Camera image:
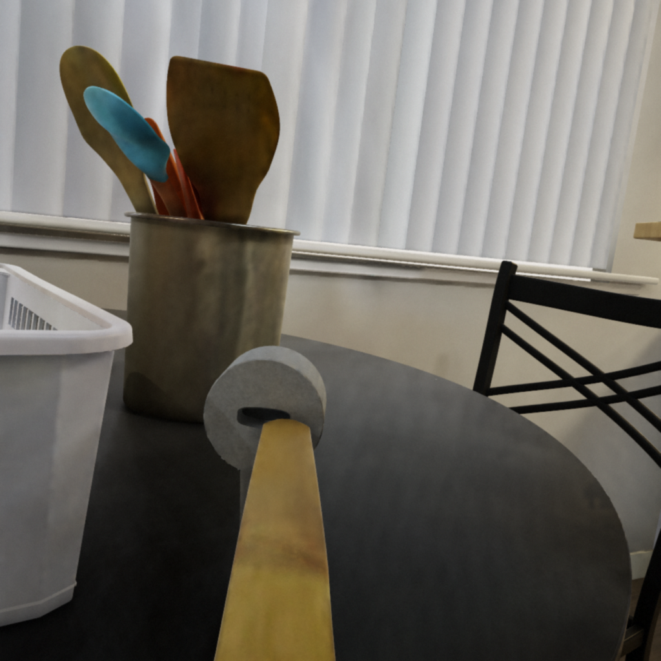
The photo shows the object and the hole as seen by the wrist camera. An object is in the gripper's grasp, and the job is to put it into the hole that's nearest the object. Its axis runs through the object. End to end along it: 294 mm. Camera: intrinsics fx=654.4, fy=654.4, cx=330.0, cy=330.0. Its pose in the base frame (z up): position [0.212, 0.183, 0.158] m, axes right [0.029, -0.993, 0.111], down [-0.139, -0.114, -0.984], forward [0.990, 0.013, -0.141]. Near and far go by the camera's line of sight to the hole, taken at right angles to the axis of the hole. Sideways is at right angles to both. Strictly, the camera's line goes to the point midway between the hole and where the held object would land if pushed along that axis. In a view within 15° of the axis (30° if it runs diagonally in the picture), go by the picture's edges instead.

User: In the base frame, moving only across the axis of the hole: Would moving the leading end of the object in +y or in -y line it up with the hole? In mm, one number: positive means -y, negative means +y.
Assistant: -10
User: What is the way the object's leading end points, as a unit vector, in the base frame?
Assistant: [1.00, 0.08, 0.00]
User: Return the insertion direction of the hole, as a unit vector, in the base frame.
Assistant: [1.00, 0.01, 0.00]
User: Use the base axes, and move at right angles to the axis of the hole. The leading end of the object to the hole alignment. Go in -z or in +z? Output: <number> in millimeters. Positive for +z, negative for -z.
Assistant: 1
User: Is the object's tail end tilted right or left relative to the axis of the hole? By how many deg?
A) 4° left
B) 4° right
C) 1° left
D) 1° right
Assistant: B
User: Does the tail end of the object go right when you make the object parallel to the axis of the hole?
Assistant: no
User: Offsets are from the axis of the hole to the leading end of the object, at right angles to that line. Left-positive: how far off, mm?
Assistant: -10 mm
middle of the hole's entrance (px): [263, 418]
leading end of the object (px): [286, 425]
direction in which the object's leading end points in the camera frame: [-0.05, -0.15, 0.99]
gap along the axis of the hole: 2 mm
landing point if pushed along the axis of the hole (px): [286, 424]
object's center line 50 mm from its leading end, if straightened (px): [273, 465]
